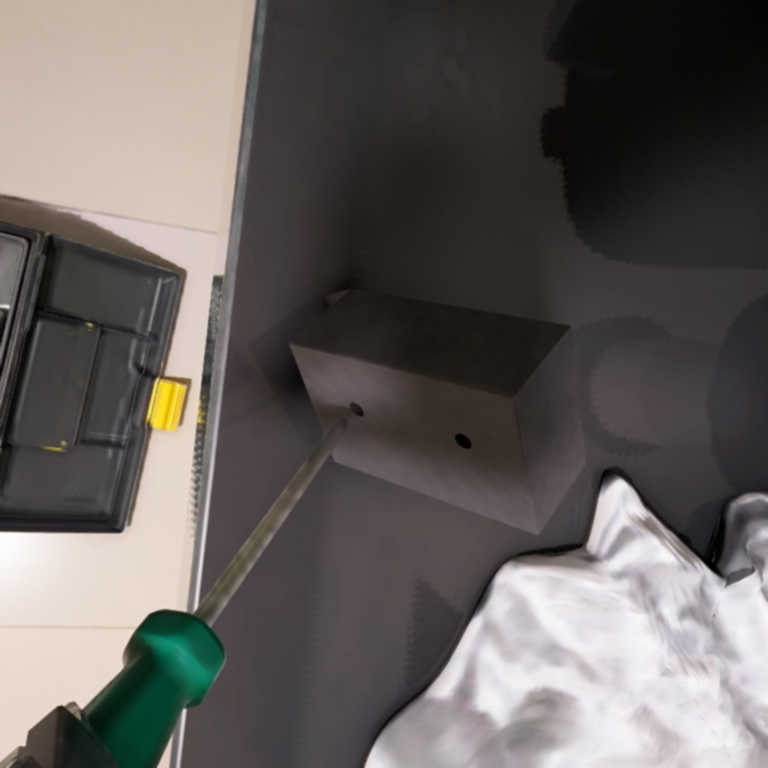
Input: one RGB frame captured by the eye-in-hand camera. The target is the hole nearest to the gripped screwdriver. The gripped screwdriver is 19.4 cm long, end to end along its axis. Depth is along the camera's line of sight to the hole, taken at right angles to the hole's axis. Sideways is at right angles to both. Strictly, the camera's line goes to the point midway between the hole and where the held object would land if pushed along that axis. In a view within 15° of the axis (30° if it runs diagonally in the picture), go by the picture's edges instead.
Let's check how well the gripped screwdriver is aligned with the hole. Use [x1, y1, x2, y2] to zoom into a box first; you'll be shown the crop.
[260, 370, 380, 490]
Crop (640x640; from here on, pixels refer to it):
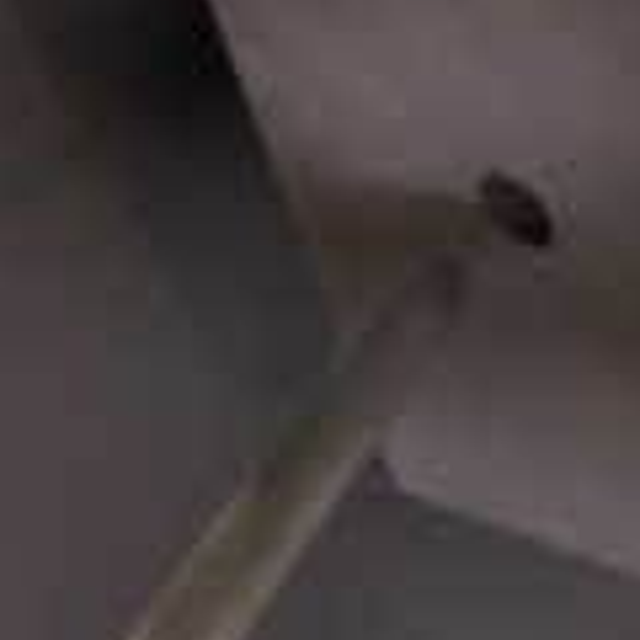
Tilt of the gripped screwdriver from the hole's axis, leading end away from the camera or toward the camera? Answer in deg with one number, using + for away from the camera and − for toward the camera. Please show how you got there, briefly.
If it were straight, the gripped screwdriver would be seen about 60° from end-on
It's seen about 33° from end-on
Its rear end leans 60 - 33 = 27° toward the camera, so its leading end points away from the camera
Final answer: 27
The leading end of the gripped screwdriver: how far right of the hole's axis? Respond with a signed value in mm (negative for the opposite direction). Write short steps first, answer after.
Leading end at (444, 278), hole at (516, 210)
Gap along the axis ≈ 6.8 mm
Pushed straight in, it lands at (513, 208)
Its miss has a component of 3.0 px left
Scale that way ≈ 16.58 px/mm
Offset = 3.0 / 16.58 = 0.2 mm
Final answer: -0.2
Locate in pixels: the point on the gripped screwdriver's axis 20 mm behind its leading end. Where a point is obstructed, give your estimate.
(329, 442)
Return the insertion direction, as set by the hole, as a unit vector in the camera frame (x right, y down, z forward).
[0.58, -0.59, 0.56]
